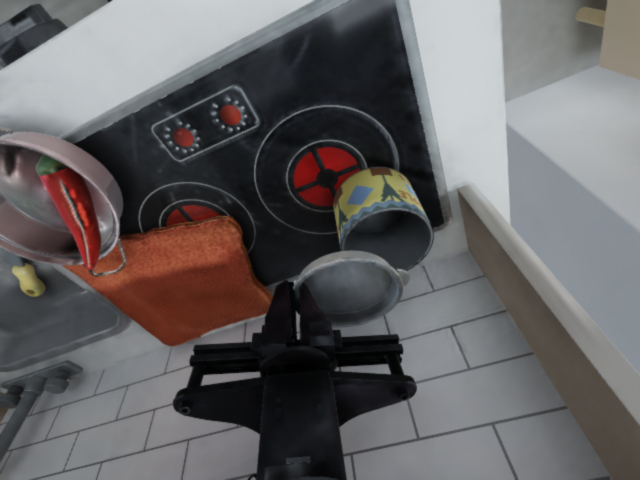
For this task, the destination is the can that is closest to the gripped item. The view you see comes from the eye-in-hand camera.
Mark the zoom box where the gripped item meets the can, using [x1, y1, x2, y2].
[200, 100, 490, 390]
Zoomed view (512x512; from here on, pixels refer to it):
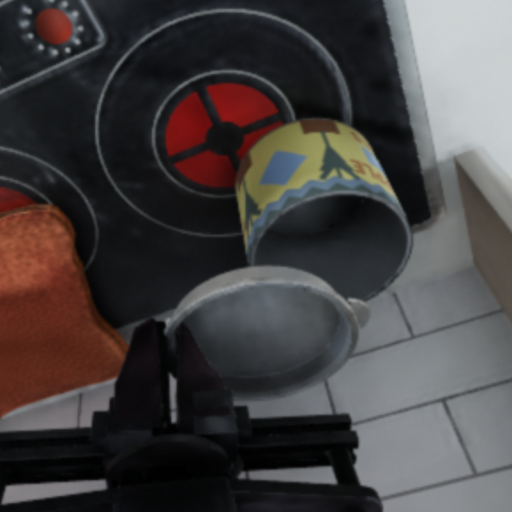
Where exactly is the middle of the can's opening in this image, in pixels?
(330, 257)
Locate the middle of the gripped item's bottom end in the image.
(256, 325)
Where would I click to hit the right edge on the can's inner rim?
(408, 238)
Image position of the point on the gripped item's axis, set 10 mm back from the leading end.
(260, 349)
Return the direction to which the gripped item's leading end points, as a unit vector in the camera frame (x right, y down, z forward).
[-0.07, -0.69, 0.72]
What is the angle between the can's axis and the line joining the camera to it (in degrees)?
44°
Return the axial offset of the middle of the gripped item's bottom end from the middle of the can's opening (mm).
33.0 mm
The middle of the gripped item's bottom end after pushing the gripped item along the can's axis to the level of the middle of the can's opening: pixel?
(246, 259)
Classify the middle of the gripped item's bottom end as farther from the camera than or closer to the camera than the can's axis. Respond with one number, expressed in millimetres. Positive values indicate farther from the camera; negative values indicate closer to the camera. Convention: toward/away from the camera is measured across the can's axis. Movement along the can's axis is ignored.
-8.9
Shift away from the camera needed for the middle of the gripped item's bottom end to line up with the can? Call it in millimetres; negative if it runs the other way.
8.9
